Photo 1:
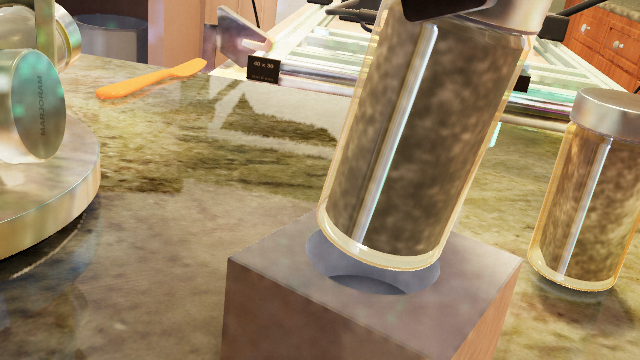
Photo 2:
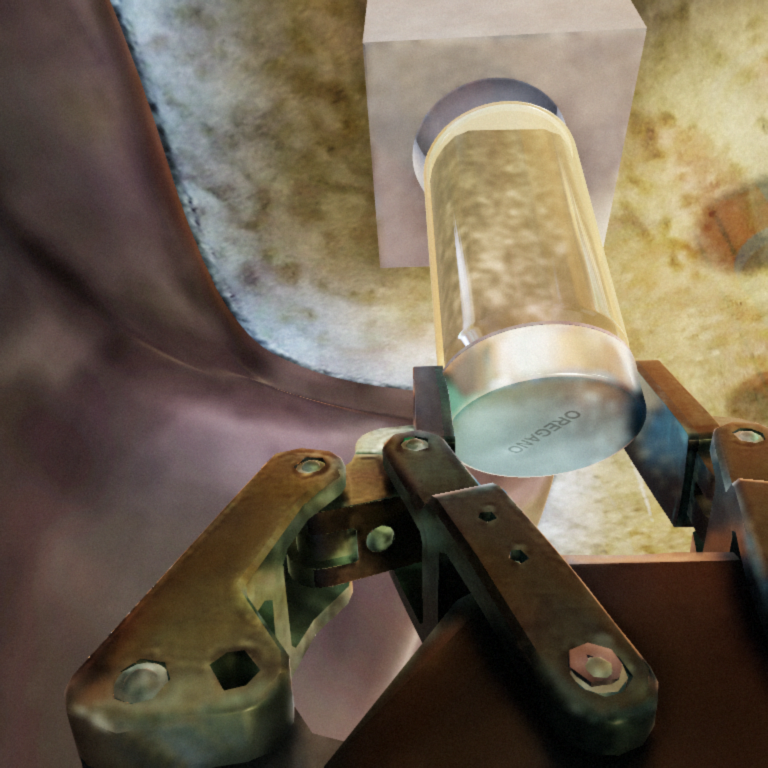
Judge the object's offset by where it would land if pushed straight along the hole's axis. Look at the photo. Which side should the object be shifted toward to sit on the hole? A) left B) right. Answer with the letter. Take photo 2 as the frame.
A
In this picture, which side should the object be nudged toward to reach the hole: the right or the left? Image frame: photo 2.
It should be nudged toward the left.
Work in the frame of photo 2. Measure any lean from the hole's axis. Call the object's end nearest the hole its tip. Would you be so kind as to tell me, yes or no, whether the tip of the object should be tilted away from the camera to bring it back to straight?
Yes
